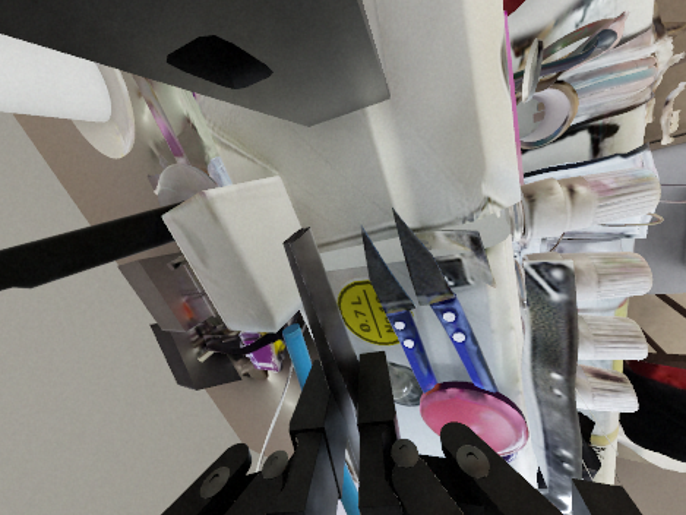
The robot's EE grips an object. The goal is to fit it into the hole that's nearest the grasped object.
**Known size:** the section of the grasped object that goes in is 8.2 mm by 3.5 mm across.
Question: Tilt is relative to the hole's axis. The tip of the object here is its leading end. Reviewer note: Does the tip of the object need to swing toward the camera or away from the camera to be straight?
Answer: The tip needs to swing 4° away from the camera.
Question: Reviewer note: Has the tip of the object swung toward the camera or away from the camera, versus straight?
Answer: The tip has swung 4° toward the camera.
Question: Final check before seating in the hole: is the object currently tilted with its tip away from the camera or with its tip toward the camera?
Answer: It is tilted with its tip 4° toward the camera.
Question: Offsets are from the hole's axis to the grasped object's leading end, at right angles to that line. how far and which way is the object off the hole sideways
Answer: 2 mm right
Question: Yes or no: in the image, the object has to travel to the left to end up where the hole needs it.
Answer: Yes
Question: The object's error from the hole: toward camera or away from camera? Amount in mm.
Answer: Away from camera, 2 mm.
